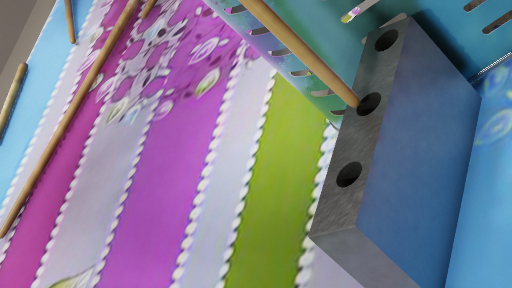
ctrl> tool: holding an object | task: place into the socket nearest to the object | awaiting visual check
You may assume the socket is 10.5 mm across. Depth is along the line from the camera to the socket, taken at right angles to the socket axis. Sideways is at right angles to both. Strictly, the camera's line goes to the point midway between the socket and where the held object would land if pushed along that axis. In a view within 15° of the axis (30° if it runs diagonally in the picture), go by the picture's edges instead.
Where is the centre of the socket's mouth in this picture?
(368, 104)
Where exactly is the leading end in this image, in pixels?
(357, 104)
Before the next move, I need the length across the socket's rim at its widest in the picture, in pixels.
31
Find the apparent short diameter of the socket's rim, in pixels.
16
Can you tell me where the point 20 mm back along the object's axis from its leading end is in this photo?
(320, 68)
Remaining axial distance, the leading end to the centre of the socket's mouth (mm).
2.1 mm
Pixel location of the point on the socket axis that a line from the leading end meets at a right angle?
(365, 100)
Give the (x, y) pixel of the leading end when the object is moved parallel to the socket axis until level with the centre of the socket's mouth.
(361, 108)
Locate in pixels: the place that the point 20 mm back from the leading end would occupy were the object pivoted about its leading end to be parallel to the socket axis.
(322, 68)
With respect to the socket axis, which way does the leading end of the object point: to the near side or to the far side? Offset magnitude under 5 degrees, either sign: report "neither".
neither
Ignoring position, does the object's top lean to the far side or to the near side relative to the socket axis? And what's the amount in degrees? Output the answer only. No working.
3 degrees to the far side
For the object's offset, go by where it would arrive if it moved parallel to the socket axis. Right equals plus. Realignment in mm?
2.9 mm
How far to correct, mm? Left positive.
-2.9 mm
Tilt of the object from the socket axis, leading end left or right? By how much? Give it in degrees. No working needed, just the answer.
1 degree right
